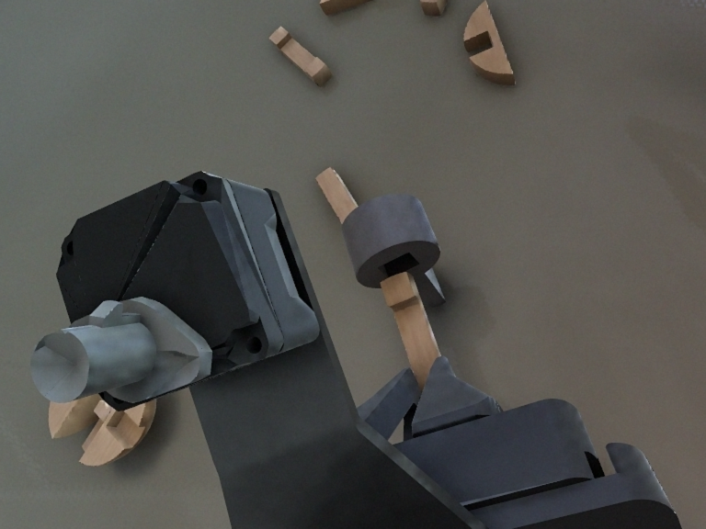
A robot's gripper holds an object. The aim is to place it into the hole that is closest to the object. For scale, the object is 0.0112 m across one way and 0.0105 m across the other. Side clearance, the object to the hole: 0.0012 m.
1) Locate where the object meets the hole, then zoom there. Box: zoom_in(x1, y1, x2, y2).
zoom_in(300, 200, 480, 380)
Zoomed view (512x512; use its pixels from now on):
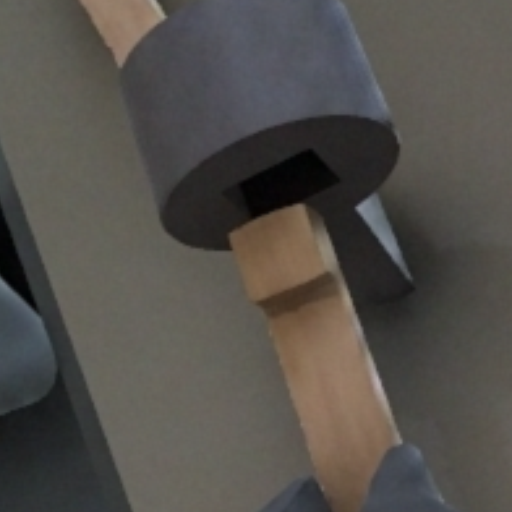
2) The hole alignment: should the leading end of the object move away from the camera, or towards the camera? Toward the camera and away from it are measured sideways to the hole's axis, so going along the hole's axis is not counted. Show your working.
Leading end at [272, 217], hole at [281, 186]
Gap along the axis ≈ 2.0 mm
Pushed straight in, it lands at [268, 205]
Its miss has a component of 12.6 px away from the camera
Scale that way ≈ 3.26 px/mm
Offset = 12.6 / 3.26 = 3.9 mm
Final answer: Towards
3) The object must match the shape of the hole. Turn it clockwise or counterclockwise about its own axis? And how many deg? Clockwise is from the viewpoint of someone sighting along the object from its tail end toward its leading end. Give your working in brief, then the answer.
Across its leading end, its midline runs from [235, 233] to [309, 202]
Matched to the hole, that would run from [236, 233] to [309, 201]
So it's rolled about 1° clockwise
Final answer: Counterclockwise, 1°
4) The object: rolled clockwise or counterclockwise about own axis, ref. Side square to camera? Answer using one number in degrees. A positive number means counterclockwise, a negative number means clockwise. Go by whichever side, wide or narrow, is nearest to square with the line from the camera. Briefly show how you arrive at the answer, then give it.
Across its leading end, its midline runs from [235, 233] to [309, 202]
Square to the camera, that would run from [234, 230] to [311, 204]
So it's rolled about 12° counterclockwise
Final answer: 12
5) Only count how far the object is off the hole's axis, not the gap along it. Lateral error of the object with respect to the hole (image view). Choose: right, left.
Left
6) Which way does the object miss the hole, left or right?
left
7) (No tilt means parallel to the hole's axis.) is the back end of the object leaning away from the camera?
yes
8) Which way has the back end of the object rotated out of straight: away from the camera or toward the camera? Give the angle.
Away from the camera, 7°
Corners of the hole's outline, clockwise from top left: [219, 191], [310, 147], [342, 181], [254, 223]
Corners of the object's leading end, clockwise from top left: [223, 224], [298, 192], [320, 210], [247, 240]
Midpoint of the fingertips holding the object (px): [371, 501]
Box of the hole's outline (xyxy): [219, 147, 342, 223]
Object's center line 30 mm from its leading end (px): [343, 424]
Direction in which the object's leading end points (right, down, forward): [-0.28, -0.89, 0.36]
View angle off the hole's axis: 63°
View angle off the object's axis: 72°
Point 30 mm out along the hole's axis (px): [355, 385]
